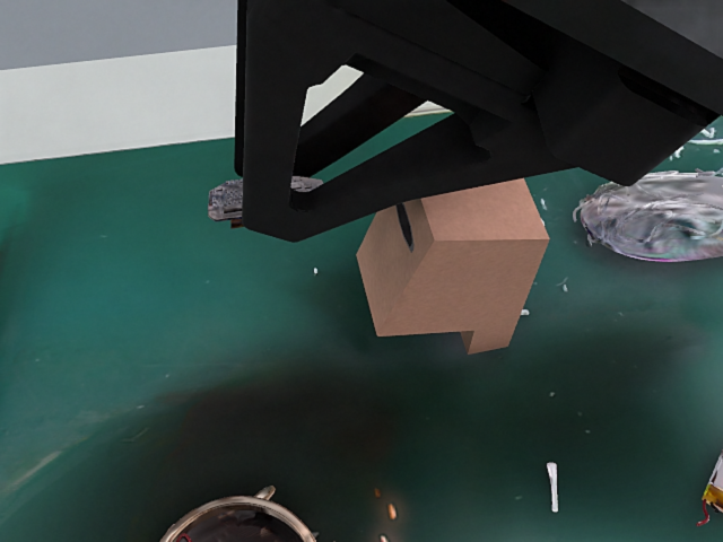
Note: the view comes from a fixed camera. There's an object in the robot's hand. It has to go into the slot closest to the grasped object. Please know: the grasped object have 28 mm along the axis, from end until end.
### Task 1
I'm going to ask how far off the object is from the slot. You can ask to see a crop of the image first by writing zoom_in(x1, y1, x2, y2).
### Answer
zoom_in(130, 50, 490, 410)
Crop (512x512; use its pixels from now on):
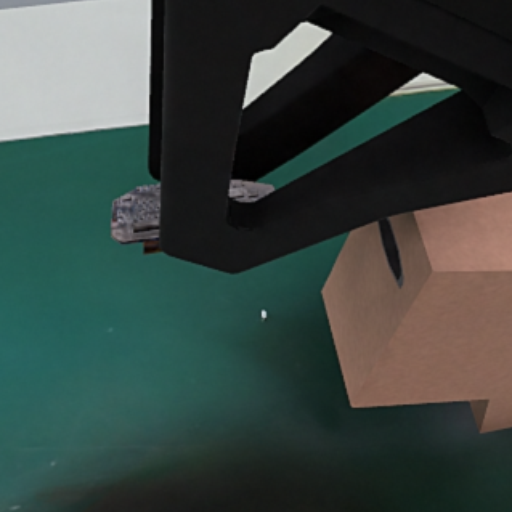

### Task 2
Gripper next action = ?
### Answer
Tilt the object's back end 9° toward the top of the picture and 9° toward the viewer, pivoting on its leading end. Move the object 7.6 mm toward the bottom of the picture and 11.4 mm toward the viewer. Then push it straight in.
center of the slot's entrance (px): [388, 241]
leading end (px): [276, 196]
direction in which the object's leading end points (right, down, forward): [0.97, -0.16, 0.18]
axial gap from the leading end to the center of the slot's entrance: 15.8 mm
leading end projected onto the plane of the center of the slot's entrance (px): [362, 197]
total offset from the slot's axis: 13.7 mm
